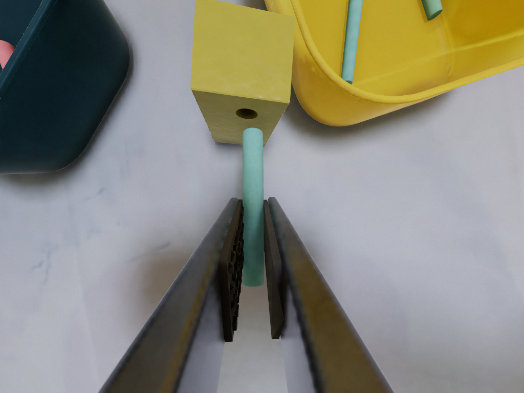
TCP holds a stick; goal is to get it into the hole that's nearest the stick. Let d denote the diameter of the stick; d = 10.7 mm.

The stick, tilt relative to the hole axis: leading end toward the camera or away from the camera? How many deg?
Away, 13°

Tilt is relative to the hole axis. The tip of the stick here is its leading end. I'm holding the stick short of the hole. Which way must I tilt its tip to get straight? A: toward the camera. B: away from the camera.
A

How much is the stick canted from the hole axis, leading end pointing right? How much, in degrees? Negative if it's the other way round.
-3

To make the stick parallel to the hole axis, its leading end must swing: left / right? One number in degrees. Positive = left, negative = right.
-3

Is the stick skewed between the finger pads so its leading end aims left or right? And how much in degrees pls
0°

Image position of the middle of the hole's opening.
[246, 114]

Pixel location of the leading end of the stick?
[252, 133]

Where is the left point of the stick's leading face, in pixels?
[242, 132]

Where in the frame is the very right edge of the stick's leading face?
[263, 133]

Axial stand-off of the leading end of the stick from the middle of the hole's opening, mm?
9.0 mm

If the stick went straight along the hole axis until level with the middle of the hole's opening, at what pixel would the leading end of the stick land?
[253, 116]

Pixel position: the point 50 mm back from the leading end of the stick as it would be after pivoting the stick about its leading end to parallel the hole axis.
[247, 228]

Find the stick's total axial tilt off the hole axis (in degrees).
14°
